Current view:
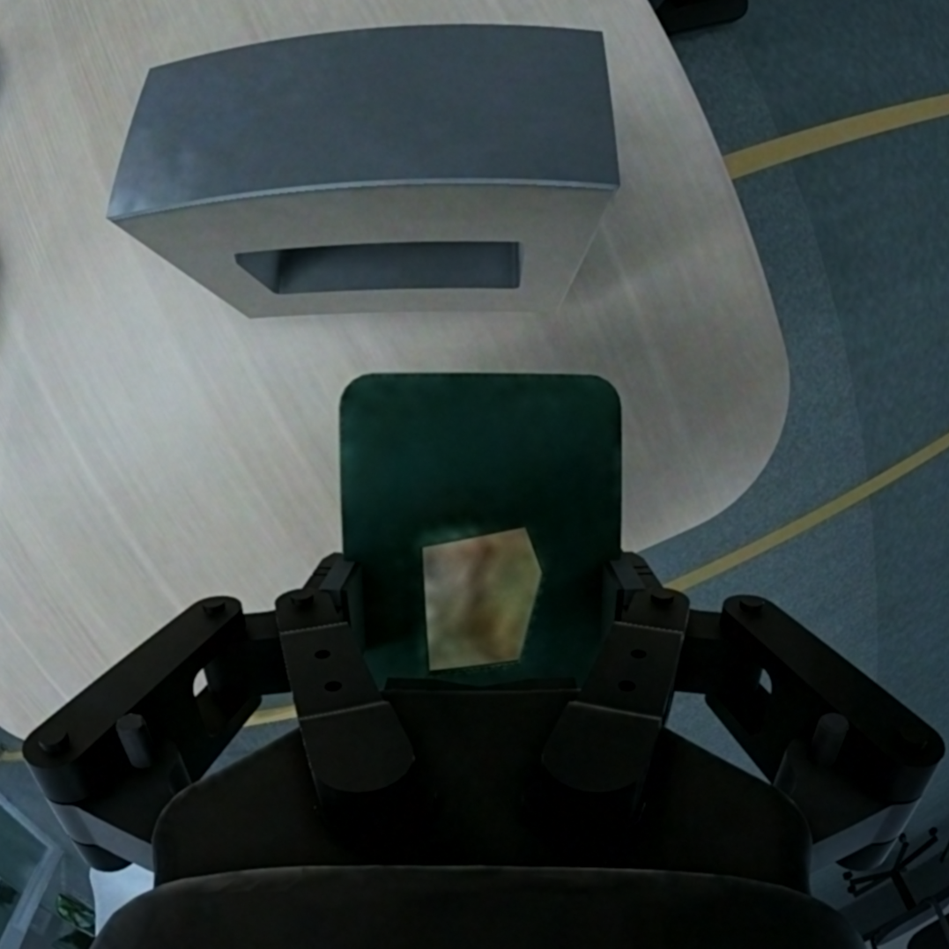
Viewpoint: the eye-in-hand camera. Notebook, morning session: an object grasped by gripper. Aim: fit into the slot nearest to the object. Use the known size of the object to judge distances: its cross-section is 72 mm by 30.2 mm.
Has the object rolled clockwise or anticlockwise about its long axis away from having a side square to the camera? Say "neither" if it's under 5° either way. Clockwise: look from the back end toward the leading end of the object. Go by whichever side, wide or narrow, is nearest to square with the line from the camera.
neither

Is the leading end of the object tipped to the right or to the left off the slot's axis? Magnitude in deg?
1° left

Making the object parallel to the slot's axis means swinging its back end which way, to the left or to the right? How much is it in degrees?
1° left

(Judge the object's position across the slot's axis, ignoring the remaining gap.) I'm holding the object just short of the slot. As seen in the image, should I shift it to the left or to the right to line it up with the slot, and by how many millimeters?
To the left, 26.8 mm

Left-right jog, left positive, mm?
26.8 mm

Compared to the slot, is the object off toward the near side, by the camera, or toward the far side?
Toward the far side, 1.6 mm.

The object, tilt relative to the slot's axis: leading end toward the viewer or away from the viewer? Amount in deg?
2° toward

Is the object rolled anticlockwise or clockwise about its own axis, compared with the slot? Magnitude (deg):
1° anticlockwise

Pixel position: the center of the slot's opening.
[381, 268]

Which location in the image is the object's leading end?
[479, 375]

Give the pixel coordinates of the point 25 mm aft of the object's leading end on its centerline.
[479, 470]

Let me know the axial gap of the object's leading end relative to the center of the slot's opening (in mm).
29.2

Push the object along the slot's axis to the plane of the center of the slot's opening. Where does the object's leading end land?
[479, 272]

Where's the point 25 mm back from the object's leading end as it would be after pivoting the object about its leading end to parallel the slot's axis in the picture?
[478, 470]

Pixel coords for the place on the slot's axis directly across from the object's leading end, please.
[377, 373]
